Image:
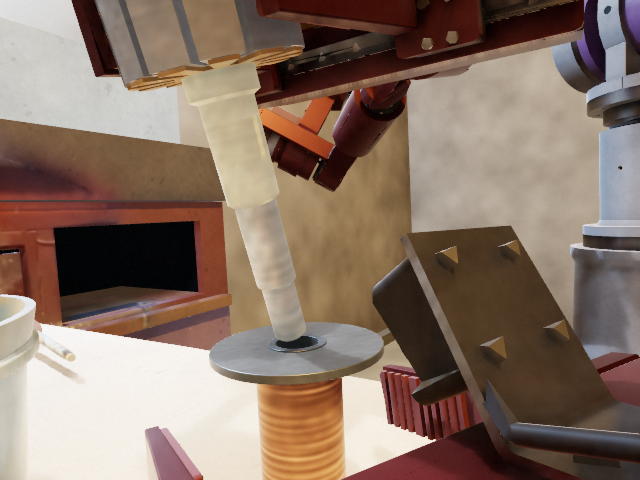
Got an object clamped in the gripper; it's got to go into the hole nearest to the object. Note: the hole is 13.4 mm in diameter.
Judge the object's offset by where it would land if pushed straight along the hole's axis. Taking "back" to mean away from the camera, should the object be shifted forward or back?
back
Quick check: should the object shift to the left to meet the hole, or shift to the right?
It should shift to the right.
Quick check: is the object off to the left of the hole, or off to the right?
It's off to the left.
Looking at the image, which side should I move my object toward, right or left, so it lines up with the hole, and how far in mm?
Right, 1.7 mm
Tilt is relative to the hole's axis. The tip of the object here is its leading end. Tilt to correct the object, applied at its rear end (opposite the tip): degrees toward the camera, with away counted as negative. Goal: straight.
-15°
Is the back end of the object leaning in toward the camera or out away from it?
toward
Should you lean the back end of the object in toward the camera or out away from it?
away
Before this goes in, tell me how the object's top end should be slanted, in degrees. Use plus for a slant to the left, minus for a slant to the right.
-11°
